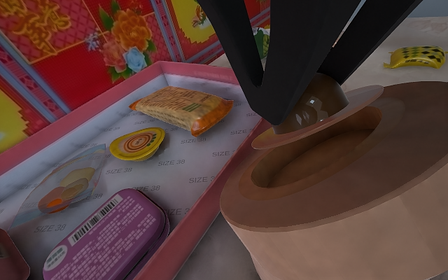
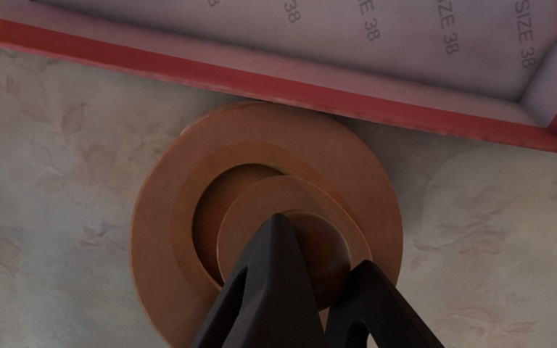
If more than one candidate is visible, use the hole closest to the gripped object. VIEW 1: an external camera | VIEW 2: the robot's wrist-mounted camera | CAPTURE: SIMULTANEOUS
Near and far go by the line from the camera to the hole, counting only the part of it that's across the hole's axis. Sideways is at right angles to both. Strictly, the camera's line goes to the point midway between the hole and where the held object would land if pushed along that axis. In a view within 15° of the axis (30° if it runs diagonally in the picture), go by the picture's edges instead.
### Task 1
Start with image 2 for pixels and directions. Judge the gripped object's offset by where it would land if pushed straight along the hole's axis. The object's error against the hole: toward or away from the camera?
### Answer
Away

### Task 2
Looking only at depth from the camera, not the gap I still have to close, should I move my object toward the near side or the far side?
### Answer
Toward the near side.

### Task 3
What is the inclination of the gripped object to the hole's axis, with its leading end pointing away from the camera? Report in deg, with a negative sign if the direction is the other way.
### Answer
-7

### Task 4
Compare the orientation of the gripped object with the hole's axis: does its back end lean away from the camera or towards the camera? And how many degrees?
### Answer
away, 7°
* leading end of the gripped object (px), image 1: (310, 118)
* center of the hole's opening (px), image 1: (307, 144)
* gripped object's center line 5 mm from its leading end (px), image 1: (305, 107)
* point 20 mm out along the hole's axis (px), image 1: (280, 100)
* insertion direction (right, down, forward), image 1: [0.56, 0.82, 0.13]
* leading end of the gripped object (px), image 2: (300, 256)
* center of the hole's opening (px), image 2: (276, 240)
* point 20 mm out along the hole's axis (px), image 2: (294, 248)
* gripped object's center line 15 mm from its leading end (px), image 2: (323, 269)
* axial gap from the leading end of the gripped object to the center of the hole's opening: 7.6 mm
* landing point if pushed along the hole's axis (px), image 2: (293, 253)
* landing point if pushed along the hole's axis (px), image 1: (320, 134)
